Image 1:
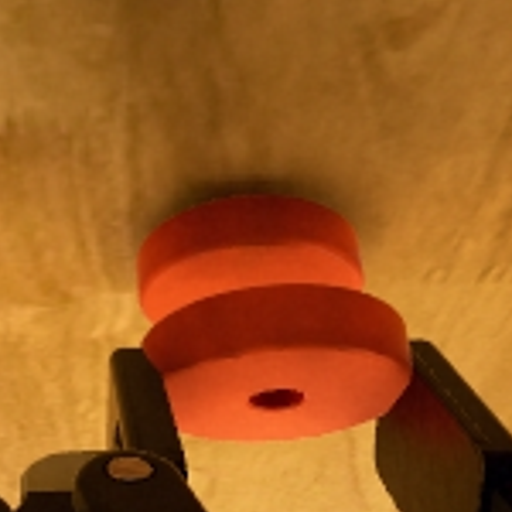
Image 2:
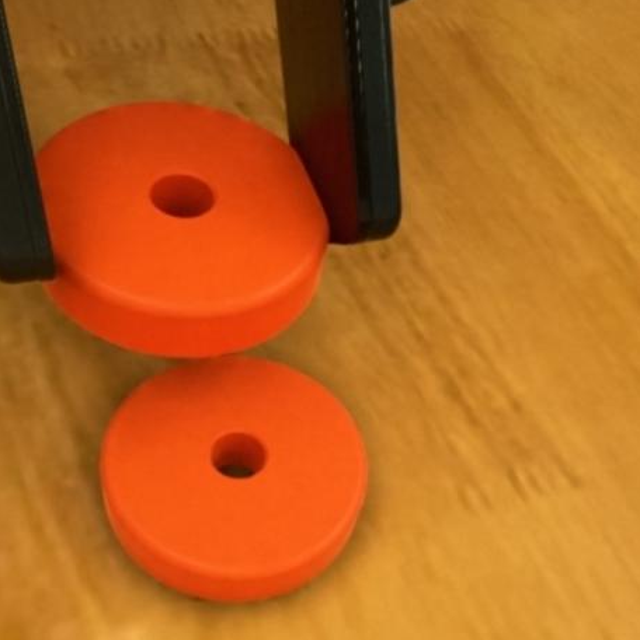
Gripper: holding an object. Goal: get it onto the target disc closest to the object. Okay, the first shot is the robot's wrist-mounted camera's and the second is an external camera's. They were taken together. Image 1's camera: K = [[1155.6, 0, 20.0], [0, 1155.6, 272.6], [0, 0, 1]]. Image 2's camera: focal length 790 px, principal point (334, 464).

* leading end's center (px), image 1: (269, 338)
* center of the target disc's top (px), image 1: (250, 300)
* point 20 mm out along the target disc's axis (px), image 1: (263, 410)
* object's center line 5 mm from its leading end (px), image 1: (273, 370)
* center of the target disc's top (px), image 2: (238, 453)
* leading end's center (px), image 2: (180, 250)
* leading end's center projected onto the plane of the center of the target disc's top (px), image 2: (180, 341)
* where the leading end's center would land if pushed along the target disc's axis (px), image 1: (256, 232)
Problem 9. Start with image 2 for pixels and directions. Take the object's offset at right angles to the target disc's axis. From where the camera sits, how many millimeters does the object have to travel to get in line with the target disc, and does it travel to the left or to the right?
9.1 mm, to the right
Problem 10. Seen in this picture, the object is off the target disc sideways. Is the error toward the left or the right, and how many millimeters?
Toward the left, 9.1 mm
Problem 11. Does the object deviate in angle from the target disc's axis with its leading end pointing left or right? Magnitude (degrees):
1 degree left
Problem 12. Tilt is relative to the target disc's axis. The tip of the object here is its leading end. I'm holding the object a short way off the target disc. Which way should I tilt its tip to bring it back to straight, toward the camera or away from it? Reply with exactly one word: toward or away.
toward
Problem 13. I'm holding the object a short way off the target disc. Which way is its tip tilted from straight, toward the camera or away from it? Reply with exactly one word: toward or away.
away
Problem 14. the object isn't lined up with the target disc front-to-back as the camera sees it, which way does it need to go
forward, toward the camera
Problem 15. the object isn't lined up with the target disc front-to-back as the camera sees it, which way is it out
back, away from the camera
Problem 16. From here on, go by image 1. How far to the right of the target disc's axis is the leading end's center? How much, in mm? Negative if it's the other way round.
2.2
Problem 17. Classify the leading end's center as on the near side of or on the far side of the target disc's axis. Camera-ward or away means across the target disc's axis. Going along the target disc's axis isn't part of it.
near side
